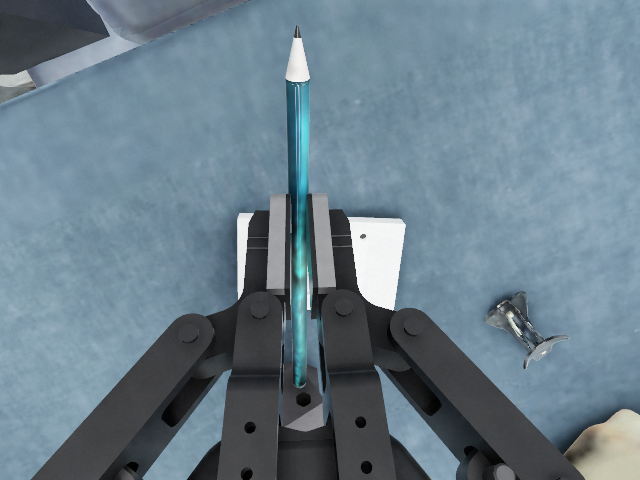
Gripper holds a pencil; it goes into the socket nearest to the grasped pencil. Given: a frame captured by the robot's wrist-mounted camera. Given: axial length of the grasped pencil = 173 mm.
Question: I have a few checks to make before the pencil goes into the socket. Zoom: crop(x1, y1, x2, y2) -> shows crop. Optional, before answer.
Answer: crop(240, 310, 340, 410)
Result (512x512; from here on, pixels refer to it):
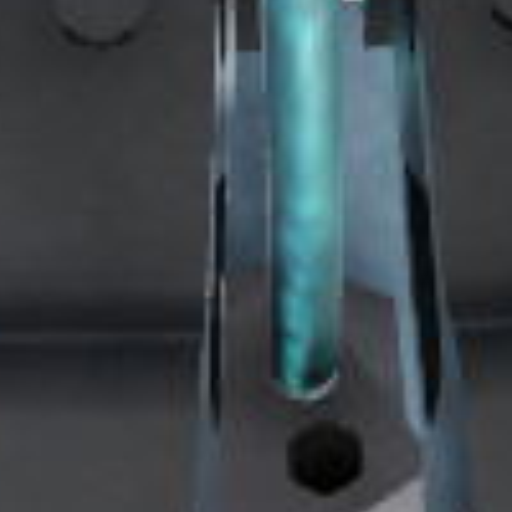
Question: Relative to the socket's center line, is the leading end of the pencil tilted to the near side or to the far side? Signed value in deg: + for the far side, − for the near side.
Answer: +1.3
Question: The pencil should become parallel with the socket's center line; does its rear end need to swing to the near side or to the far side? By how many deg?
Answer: far side, 1.3°
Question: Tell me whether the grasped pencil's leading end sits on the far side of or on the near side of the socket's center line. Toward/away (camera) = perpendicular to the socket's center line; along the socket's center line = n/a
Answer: far side
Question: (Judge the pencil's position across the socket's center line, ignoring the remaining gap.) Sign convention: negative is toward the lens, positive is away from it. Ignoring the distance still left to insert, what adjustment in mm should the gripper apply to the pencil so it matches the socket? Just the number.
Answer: -7.4
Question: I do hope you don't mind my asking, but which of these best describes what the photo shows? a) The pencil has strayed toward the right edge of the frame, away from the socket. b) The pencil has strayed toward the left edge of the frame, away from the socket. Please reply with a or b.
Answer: b
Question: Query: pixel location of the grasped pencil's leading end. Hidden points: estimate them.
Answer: (304, 375)
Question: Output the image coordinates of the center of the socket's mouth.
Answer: (325, 457)
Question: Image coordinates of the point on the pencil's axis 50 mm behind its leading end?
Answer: (302, 65)
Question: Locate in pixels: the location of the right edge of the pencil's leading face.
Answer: (336, 375)
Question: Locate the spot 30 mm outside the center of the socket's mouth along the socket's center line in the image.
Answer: (326, 281)
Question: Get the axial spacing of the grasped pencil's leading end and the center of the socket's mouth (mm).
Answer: 3.1 mm
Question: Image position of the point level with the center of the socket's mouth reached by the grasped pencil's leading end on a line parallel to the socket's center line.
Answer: (304, 392)
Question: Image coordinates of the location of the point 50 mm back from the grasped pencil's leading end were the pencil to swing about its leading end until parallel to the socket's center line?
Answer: (303, 55)
